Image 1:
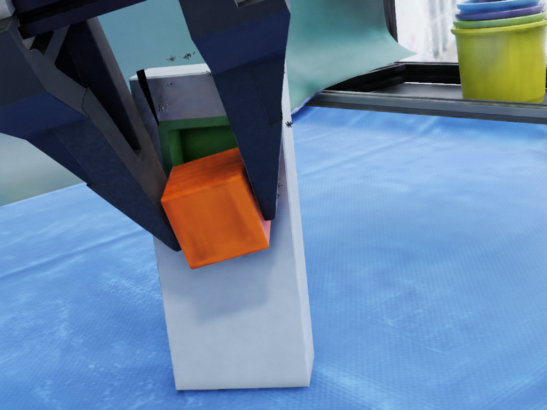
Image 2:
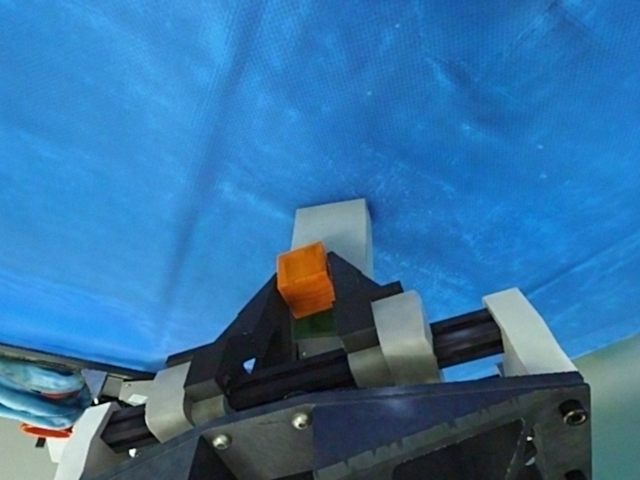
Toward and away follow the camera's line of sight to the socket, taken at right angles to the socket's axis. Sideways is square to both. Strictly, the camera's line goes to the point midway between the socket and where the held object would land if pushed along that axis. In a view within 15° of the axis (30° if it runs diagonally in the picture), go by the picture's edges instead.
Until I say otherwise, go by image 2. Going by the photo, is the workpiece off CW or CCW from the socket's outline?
It's off 12.2° CCW.
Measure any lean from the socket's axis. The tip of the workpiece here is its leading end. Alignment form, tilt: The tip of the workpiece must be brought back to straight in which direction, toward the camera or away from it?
The tip must be brought back 10.4° away from the camera.
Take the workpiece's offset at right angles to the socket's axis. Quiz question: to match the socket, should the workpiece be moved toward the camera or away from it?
Toward it
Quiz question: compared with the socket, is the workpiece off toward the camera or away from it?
Away from it
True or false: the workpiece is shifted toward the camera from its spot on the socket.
False
